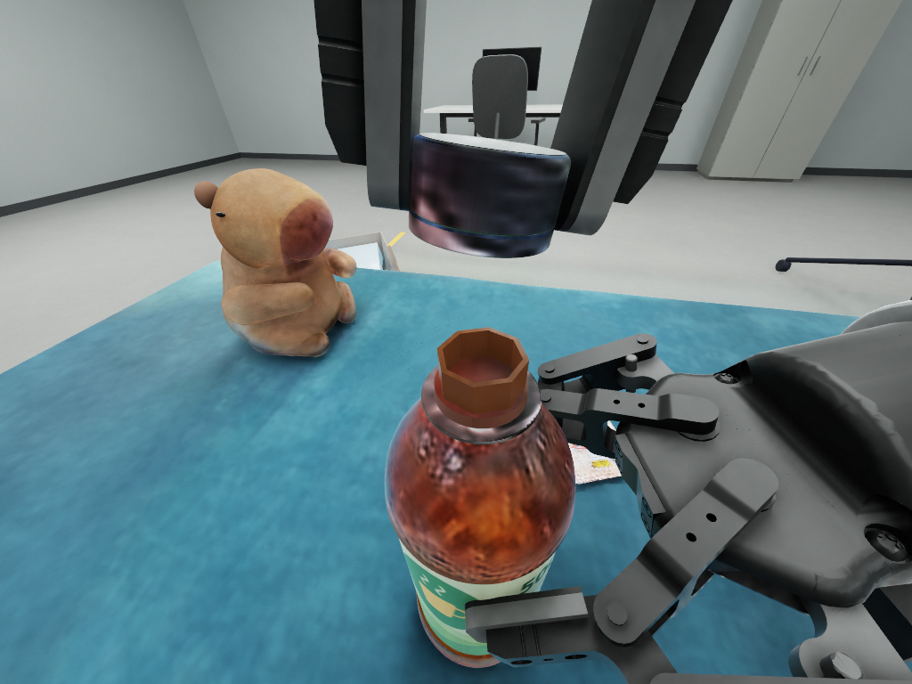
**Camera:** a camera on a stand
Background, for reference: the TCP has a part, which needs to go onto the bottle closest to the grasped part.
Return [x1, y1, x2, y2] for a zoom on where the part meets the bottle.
[280, 60, 680, 460]
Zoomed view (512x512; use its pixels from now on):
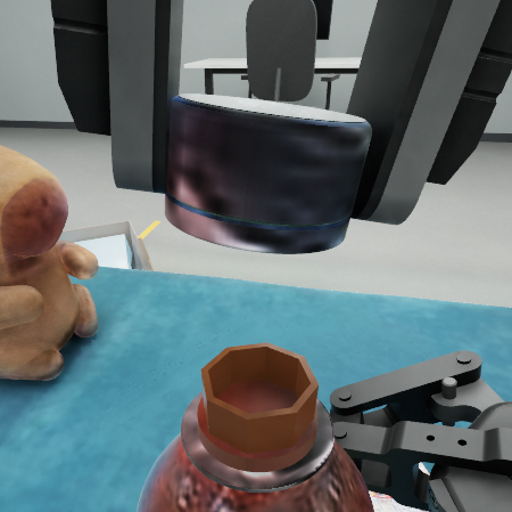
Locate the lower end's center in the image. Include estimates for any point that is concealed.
x=254, y=220
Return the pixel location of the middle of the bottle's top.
x=257, y=376
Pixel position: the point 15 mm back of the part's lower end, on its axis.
x=271, y=112
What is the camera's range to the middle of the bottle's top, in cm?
8.3 cm
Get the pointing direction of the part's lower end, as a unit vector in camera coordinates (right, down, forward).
[-0.11, 0.81, 0.57]
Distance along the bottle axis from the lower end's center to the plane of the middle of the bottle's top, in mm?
30 mm
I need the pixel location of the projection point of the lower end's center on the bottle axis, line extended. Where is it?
x=263, y=228
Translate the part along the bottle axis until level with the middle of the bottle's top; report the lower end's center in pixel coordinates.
x=251, y=365
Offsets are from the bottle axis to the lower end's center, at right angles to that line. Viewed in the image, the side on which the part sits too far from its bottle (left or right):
Left
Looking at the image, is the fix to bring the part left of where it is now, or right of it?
The fix is to bring it right.
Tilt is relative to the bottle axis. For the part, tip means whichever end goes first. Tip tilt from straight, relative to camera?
3.9° toward the camera.
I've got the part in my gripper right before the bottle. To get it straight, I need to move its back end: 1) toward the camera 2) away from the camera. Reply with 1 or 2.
1
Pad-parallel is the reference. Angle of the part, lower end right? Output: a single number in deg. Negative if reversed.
1.7
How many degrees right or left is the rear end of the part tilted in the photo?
6.9° right.
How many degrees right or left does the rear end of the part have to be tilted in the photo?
6.9° left.
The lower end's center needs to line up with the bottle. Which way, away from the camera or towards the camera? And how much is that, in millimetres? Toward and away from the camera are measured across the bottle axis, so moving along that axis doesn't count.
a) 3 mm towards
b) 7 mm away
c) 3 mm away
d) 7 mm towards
a
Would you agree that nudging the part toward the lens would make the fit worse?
No
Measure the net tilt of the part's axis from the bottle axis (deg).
8.0°
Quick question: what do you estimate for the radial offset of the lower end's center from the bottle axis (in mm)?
3 mm
